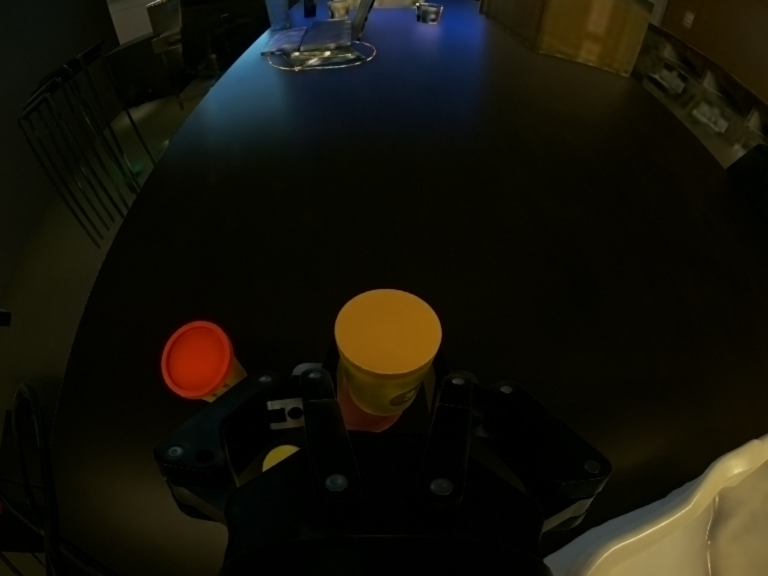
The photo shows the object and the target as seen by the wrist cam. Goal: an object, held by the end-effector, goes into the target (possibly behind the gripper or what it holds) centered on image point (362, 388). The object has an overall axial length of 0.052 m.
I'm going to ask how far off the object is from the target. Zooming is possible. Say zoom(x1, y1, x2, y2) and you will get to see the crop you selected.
zoom(260, 300, 490, 530)
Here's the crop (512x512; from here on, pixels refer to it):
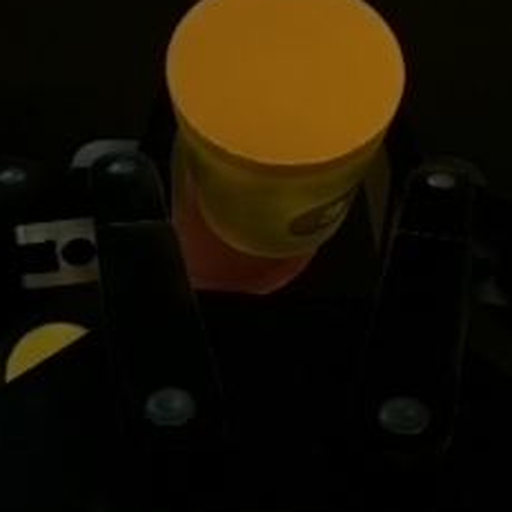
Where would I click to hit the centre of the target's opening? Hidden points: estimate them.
(227, 196)
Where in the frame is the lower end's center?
(273, 189)
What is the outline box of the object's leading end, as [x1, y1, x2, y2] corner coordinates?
[197, 126, 349, 258]
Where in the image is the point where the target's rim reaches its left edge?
(141, 201)
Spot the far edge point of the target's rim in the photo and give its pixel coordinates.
(222, 117)
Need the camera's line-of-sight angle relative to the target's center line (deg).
16°
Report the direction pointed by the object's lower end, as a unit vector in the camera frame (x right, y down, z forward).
[-0.05, 0.70, 0.71]
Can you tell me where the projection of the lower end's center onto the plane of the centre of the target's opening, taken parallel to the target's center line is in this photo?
(273, 203)
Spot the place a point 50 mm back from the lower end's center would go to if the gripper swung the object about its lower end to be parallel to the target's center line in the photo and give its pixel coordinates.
(276, 115)
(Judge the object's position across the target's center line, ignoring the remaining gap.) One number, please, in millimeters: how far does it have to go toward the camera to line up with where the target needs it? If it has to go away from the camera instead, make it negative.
-2.8 mm
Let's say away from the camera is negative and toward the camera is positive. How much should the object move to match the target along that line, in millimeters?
-2.8 mm
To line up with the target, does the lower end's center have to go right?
no
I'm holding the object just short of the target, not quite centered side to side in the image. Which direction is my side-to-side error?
Rightward.
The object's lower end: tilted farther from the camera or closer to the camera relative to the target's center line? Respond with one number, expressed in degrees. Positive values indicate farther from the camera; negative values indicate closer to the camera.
-12
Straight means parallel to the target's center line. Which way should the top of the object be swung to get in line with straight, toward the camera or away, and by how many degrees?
Toward the camera, 12°
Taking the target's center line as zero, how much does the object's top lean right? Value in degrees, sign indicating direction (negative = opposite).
+3
